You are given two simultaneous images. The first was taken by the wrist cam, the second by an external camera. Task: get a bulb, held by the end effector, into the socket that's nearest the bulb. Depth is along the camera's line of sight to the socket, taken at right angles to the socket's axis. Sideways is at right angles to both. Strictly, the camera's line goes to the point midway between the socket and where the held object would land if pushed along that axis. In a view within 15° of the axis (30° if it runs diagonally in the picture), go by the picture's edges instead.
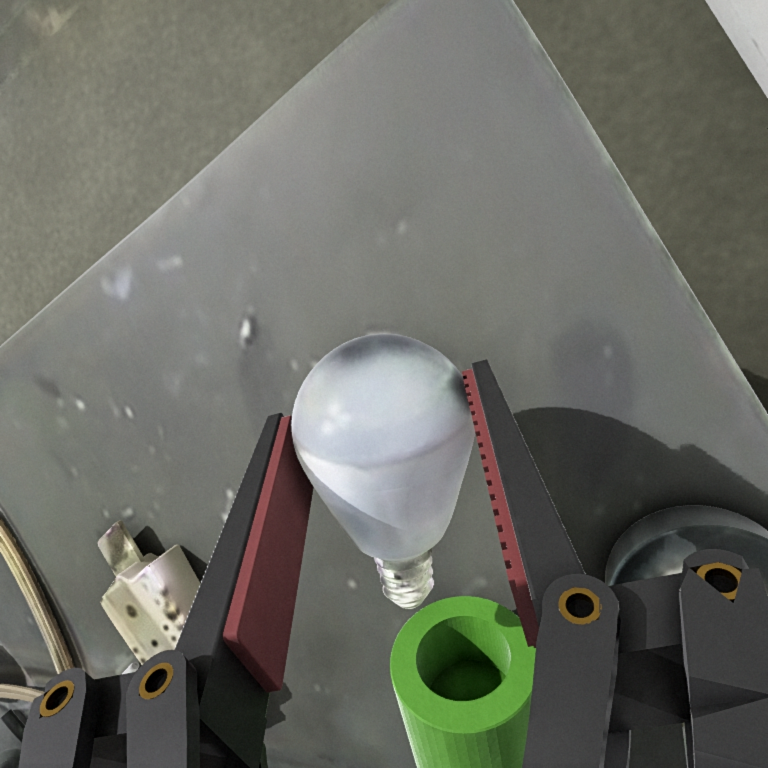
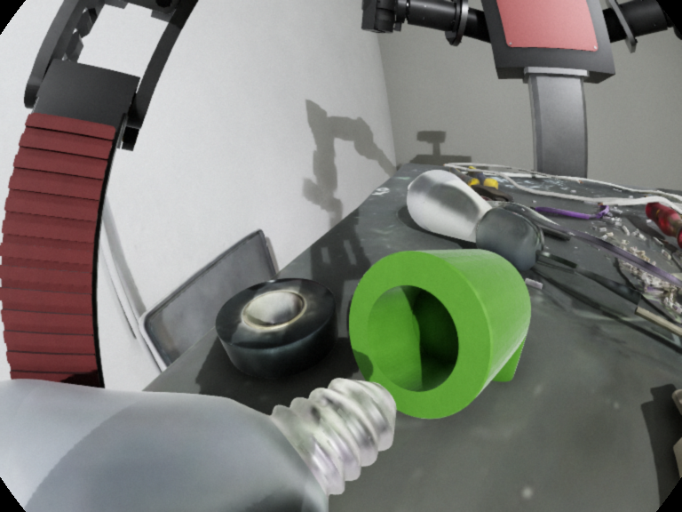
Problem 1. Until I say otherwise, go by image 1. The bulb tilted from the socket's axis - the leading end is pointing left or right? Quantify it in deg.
3° left

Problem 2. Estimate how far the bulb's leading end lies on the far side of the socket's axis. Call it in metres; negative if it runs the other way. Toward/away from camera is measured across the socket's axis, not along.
0.0033

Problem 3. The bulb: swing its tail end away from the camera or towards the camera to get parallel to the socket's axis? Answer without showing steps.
towards

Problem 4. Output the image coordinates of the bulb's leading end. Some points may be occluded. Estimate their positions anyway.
(411, 603)

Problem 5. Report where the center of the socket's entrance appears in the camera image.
(462, 655)

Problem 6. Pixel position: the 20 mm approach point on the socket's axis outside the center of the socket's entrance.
(454, 614)

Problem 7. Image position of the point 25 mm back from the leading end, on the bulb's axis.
(399, 534)

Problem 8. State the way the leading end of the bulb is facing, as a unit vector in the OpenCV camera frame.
[0.15, 0.96, 0.24]

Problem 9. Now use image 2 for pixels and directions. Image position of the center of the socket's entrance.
(407, 340)

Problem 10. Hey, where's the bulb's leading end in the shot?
(384, 396)

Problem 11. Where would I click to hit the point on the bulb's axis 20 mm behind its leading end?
(296, 455)

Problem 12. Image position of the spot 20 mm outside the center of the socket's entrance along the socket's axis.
(356, 361)

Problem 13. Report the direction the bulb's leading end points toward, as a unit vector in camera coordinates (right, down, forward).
[0.76, -0.25, 0.60]

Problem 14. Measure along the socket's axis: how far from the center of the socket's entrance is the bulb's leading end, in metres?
0.0252 m

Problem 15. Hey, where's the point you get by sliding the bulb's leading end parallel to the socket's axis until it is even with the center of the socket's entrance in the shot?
(448, 357)

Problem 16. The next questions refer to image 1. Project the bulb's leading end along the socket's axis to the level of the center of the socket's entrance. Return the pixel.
(423, 654)

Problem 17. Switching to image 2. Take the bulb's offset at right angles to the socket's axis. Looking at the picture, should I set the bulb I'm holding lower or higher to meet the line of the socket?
higher

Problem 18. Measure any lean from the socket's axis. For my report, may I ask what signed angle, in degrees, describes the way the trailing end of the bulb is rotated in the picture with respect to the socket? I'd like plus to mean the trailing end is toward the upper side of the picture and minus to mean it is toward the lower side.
-9°

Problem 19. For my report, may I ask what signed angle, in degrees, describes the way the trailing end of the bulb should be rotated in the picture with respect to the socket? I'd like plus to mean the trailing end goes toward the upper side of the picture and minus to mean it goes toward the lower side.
+9°
